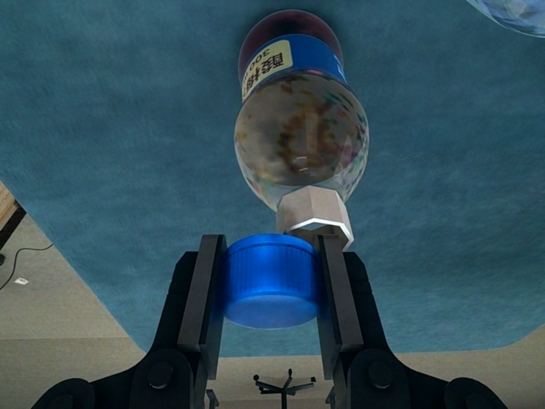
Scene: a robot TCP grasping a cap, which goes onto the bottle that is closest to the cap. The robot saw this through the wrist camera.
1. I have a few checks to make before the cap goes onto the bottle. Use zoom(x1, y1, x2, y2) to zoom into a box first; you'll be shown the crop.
zoom(130, 90, 430, 390)
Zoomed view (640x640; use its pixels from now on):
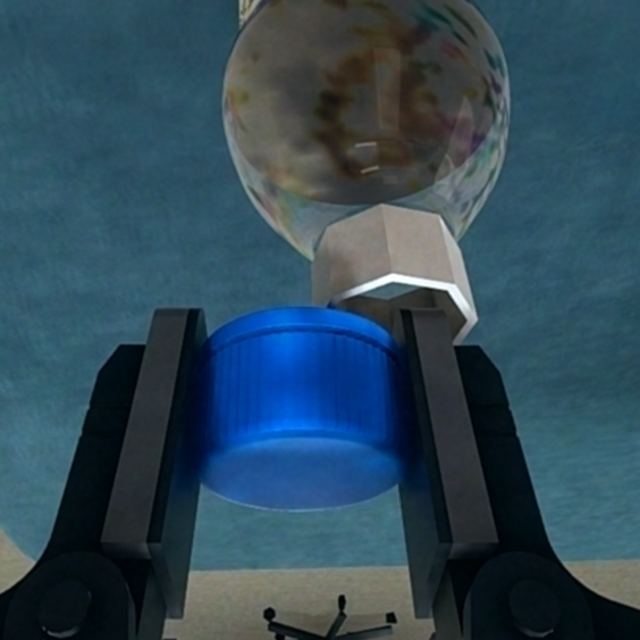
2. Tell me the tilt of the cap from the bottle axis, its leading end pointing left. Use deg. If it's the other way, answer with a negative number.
-1
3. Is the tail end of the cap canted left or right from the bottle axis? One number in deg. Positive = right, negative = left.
-1
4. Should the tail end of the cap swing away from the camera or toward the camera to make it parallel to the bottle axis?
Toward
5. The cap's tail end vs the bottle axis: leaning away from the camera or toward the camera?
Away
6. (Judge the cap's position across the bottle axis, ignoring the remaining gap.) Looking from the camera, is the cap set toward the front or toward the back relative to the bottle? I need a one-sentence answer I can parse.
It is set toward the back.
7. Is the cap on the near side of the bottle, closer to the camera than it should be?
No
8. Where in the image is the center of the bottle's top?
(394, 327)
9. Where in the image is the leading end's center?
(299, 362)
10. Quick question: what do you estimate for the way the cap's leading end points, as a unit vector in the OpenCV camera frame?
[-0.01, -0.77, 0.64]
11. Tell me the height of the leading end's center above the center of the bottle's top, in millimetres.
4
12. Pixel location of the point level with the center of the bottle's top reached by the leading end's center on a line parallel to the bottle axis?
(299, 339)
